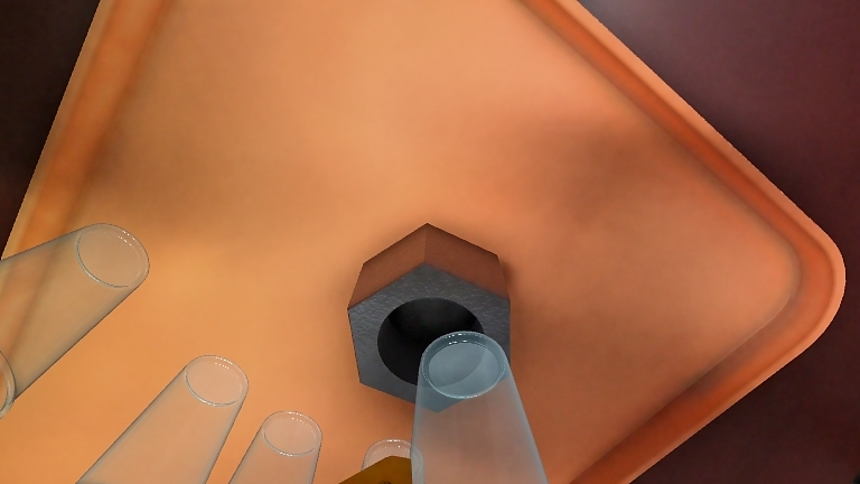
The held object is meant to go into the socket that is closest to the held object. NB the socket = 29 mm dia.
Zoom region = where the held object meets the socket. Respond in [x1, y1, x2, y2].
[300, 224, 560, 484]
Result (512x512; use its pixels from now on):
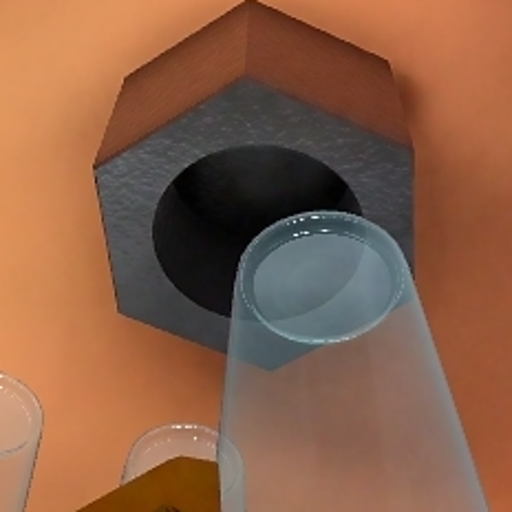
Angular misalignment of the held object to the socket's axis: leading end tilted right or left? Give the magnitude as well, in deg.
1.4° left
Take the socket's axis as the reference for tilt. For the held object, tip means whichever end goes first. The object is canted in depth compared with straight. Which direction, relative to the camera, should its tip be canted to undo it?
Away from the camera
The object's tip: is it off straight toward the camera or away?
Toward, by 3.1°.
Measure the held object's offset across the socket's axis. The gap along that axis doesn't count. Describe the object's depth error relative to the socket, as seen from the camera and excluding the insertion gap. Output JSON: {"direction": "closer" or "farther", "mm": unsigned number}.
{"direction": "farther", "mm": 5.5}
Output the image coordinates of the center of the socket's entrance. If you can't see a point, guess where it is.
[258, 237]
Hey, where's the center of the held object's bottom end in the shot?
[321, 279]
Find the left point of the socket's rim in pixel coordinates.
[152, 239]
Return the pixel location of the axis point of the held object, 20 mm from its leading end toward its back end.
[334, 400]
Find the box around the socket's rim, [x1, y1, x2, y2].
[152, 145, 365, 320]
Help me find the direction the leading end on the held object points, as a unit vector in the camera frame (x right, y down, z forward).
[-0.01, -0.44, 0.90]
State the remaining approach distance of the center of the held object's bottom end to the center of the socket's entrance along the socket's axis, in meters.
0.0023 m
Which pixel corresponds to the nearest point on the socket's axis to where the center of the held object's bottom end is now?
[258, 247]
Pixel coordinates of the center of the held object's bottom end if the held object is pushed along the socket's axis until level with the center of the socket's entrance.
[321, 269]
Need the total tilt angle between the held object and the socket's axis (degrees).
3.3
